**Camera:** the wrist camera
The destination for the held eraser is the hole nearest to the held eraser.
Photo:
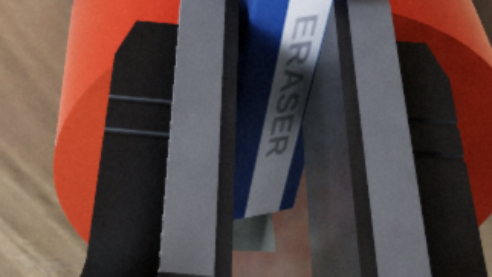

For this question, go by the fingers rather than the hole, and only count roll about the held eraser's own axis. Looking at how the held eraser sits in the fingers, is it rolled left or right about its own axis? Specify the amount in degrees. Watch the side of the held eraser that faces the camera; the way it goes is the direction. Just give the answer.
Right, 17 degrees
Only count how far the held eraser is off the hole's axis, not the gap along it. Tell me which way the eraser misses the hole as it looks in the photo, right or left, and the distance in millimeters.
Right, 1.5 millimeters
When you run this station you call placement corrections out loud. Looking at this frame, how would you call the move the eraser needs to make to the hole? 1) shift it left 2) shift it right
1
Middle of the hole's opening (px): (231,227)
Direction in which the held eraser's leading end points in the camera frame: [-0.07, 0.75, 0.66]
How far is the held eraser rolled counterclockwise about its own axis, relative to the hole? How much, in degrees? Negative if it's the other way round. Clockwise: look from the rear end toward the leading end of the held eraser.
15
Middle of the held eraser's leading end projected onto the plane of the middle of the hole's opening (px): (240,228)
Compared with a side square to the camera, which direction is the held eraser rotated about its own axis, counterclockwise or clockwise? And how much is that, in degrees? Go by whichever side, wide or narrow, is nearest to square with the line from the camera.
Counterclockwise, 28 degrees
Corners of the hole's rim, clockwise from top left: (188,203), (271,207), (276,252), (188,249)
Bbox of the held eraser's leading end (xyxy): [201, 169, 294, 225]
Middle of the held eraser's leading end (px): (247,196)
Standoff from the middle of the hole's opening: 7.8 mm
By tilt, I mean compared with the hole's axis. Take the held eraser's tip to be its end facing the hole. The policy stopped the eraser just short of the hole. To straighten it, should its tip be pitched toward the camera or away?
Its tip should be pitched toward the camera.
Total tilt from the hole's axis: 2 degrees
